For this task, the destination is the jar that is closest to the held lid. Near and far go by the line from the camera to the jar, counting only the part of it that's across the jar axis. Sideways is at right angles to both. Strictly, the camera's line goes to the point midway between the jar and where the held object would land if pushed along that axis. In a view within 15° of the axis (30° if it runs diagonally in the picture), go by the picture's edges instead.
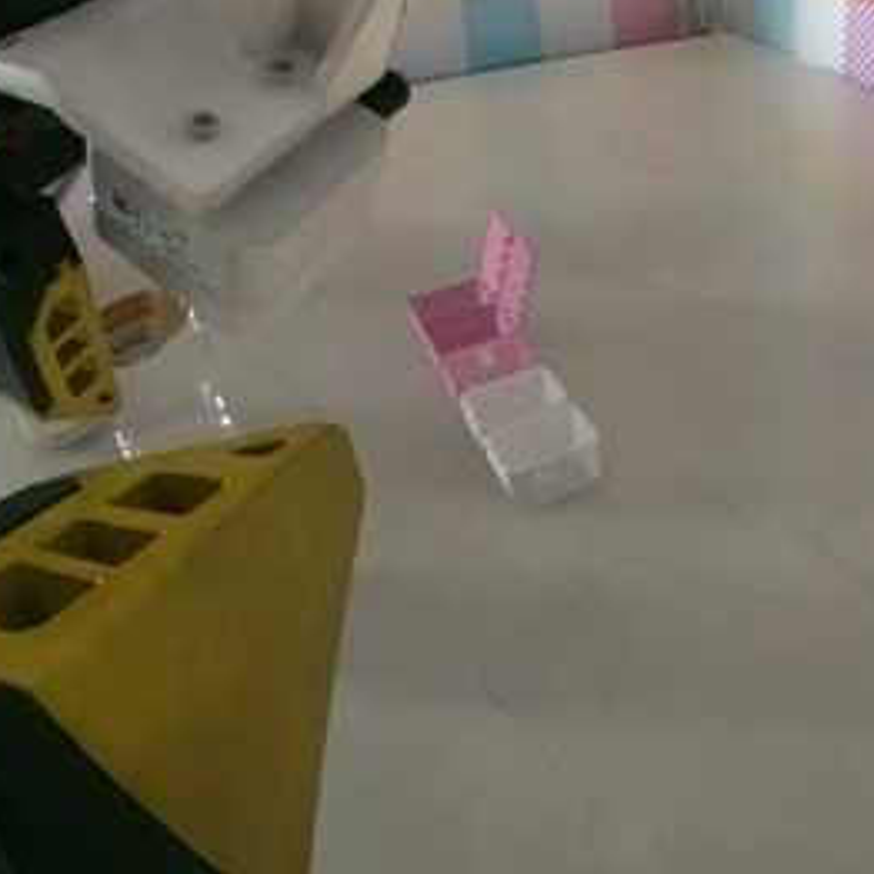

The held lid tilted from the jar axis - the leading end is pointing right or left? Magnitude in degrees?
Right, 3°
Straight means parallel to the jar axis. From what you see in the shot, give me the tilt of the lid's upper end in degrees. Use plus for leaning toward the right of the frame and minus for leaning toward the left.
-3°
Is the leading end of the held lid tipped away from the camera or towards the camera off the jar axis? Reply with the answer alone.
Away
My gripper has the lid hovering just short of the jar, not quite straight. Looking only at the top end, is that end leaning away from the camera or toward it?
Toward the camera.
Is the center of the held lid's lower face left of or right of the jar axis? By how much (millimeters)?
Right, 1.4 mm
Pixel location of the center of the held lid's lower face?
(151,365)
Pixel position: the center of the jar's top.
(164,408)
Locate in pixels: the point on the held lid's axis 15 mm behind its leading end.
(132,324)
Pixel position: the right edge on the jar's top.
(213,388)
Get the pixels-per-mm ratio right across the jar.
3.2
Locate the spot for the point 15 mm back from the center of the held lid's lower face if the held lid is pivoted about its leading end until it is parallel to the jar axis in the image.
(134,321)
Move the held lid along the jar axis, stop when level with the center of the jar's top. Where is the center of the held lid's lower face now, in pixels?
(169,408)
